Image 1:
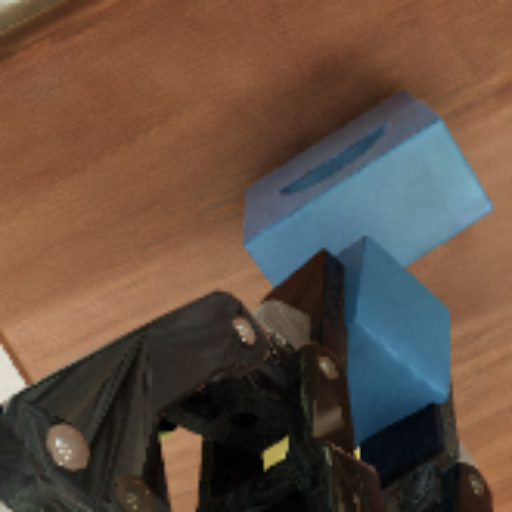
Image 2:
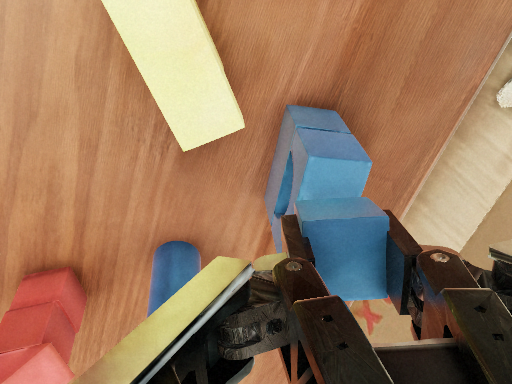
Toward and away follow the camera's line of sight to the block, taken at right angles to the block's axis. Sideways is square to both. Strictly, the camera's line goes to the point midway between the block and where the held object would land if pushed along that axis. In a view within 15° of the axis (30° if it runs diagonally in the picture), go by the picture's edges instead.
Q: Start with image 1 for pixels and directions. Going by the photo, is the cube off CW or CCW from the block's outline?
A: It's off 12° CCW.
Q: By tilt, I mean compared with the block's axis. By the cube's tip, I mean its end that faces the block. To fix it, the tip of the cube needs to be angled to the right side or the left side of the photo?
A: It needs to be angled to the left side.
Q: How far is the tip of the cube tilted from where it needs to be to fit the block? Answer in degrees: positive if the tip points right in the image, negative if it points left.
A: +16°
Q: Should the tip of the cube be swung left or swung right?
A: It should be swung left.
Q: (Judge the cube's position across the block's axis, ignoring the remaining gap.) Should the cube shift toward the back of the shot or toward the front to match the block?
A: Toward the front
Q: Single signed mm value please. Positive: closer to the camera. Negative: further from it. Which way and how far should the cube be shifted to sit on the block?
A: 8.3
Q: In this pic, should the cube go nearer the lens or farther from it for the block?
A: Nearer
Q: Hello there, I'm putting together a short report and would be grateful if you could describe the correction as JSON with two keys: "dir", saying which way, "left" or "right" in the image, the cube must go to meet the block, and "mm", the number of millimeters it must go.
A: {"dir": "right", "mm": 7.5}
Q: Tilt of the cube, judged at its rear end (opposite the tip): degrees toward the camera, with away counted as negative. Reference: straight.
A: -14°
